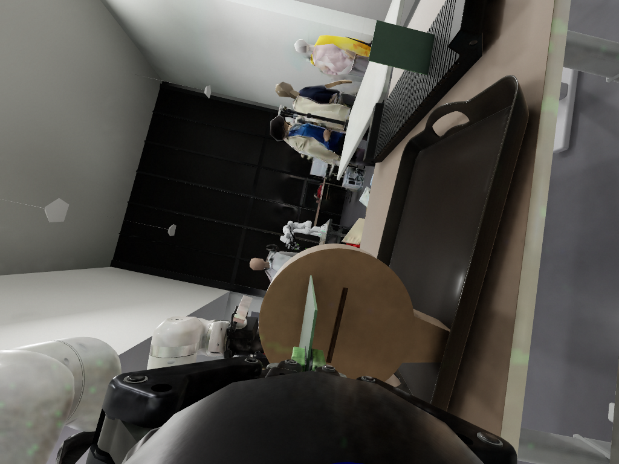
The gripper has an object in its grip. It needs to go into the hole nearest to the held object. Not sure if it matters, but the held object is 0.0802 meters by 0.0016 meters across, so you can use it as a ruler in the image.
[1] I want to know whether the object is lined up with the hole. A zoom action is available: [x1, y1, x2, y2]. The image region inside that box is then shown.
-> [240, 210, 420, 390]
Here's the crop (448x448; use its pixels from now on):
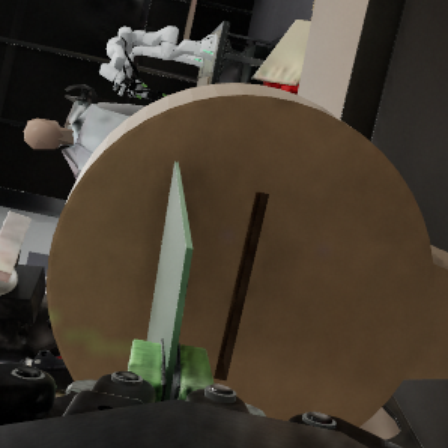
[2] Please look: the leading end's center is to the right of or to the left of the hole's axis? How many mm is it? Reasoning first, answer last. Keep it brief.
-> Leading end at (161, 260), hole at (241, 287)
Gap along the axis ≈ 12.2 mm
Pushed straight in, it lands at (161, 248)
Its miss has a component of 73.6 px to the left
Scale that way ≈ 2.36 px/mm
Offset = 73.6 / 2.36 = 31.2 mm
Answer: 31.2 mm left
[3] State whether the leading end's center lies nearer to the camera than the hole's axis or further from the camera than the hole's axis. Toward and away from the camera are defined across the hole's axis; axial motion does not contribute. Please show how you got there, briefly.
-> Leading end at (161, 260), hole at (241, 287)
Gap along the axis ≈ 12.2 mm
Pushed straight in, it lands at (161, 248)
Its miss has a component of 50.0 px nearer to the camera
Scale that way ≈ 2.28 px/mm
Offset = 50.0 / 2.28 = 21.9 mm
Answer: Nearer
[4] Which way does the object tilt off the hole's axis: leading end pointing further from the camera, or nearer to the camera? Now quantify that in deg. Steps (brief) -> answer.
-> Leading end at (161, 260)
50 mm back along its center line: (161, 307)
If it were straight, that would be at (160, 322)
The difference has a component of 14.2 px nearer to the camera
At about 2.94 px/mm, that's 14.2 / 2.94 = 4.8 mm
Its rear end leans asin(4.8 / 50) = 6° that way, so its leading end points further from the camera
Answer: 6° further
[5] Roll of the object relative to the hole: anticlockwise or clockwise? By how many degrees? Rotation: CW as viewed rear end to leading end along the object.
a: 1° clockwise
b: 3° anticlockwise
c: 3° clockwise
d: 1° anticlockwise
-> b
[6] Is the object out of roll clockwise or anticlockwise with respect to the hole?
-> Anticlockwise
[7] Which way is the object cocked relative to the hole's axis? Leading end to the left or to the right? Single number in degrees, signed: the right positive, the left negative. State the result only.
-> -1
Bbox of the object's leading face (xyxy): [143, 161, 178, 358]
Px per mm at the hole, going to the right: 2.4
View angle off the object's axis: 17°
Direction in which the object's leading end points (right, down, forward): [-0.02, 0.01, 1.00]
